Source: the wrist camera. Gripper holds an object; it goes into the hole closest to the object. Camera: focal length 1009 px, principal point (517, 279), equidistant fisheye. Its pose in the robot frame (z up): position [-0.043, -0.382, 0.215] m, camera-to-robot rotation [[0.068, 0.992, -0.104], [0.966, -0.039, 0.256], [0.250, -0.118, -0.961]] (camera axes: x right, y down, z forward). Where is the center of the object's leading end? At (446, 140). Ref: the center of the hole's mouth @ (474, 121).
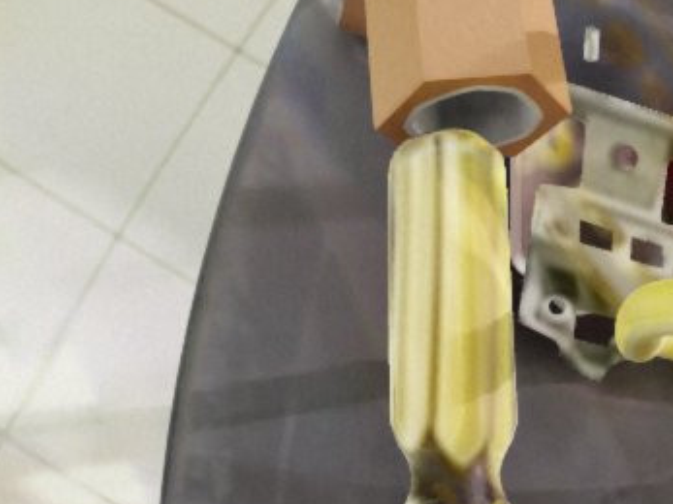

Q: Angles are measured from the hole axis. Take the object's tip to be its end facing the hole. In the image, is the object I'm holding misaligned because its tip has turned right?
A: Yes

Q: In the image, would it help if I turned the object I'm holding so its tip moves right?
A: No

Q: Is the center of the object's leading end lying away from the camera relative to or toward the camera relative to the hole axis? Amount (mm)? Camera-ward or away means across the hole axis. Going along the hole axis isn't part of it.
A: toward, 0.3 mm

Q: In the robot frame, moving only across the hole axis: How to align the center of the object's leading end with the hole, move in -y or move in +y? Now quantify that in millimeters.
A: +y, 4.7 mm

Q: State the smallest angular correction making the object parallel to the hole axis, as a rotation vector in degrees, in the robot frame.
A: [-1, -2, 4]

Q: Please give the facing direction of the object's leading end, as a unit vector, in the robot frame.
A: [-0.98, 0.07, -0.21]

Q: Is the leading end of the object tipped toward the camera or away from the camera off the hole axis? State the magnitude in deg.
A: toward, 1°
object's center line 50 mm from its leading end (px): (455, 456)
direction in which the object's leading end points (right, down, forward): [-0.05, -0.95, 0.32]
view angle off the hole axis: 61°
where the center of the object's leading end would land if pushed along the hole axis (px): (444, 124)
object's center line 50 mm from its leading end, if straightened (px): (482, 452)
